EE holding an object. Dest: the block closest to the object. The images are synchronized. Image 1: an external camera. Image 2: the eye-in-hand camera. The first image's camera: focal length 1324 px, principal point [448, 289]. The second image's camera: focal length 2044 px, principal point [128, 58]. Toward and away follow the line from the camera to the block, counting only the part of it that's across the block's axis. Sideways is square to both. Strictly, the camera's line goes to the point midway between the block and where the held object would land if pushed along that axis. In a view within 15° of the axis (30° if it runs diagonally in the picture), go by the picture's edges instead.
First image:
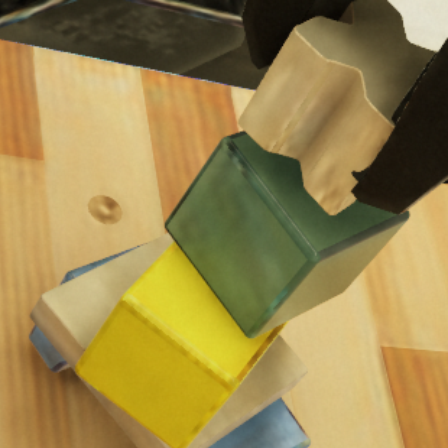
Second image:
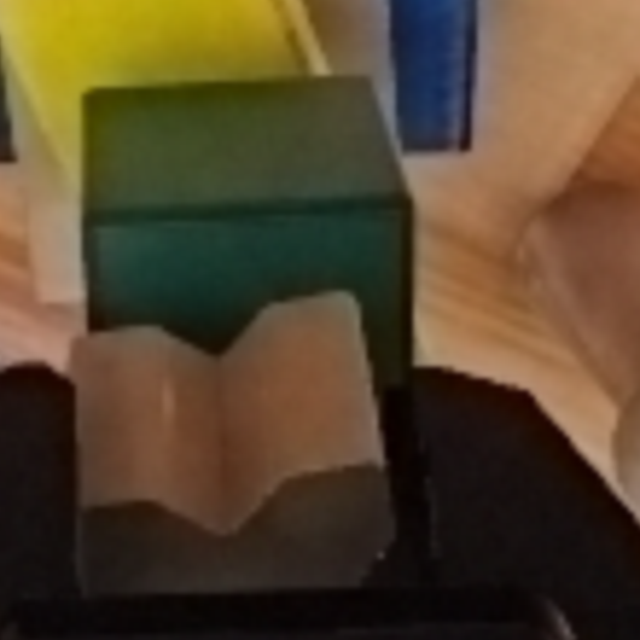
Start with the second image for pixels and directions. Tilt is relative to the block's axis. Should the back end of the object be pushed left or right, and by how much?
Right, 2°
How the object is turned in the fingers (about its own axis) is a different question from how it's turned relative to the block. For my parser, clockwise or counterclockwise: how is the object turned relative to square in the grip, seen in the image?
counterclockwise
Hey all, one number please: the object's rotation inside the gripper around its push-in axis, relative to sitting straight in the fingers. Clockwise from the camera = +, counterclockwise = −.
-9°
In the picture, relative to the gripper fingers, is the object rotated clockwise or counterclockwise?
It's rotated counterclockwise.
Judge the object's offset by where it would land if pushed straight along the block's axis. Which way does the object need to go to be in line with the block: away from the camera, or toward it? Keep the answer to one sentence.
It needs to go toward the camera.
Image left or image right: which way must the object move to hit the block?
Image right
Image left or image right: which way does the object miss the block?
Image left
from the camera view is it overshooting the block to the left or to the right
to the left
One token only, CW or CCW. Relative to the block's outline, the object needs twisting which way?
CW
